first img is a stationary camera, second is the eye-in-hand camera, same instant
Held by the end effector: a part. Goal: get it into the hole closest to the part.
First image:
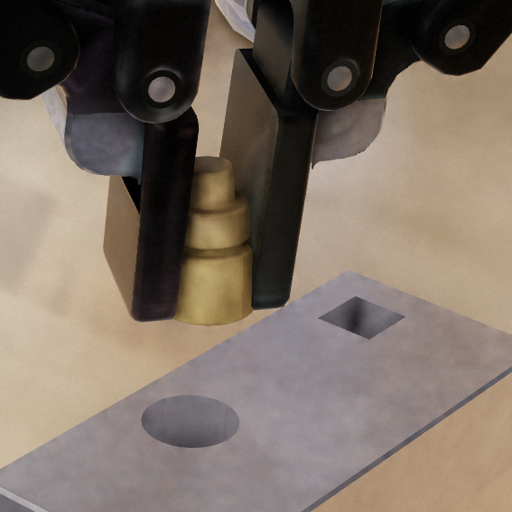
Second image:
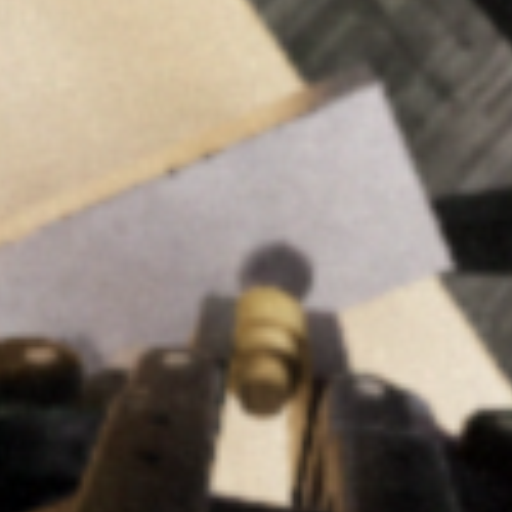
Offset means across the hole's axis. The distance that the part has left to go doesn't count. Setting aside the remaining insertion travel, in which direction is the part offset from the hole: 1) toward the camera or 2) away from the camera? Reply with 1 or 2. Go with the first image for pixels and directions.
2

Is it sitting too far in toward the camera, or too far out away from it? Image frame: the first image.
Too far out away from it

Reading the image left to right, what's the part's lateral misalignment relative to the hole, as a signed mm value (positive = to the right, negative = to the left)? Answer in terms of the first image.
+2.0 mm

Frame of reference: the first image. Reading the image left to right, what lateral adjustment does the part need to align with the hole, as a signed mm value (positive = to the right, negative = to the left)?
-2.0 mm

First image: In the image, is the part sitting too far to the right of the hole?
Yes

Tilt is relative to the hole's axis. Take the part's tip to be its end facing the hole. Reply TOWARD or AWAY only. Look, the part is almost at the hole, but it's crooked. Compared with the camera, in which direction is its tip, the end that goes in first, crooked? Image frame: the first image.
TOWARD
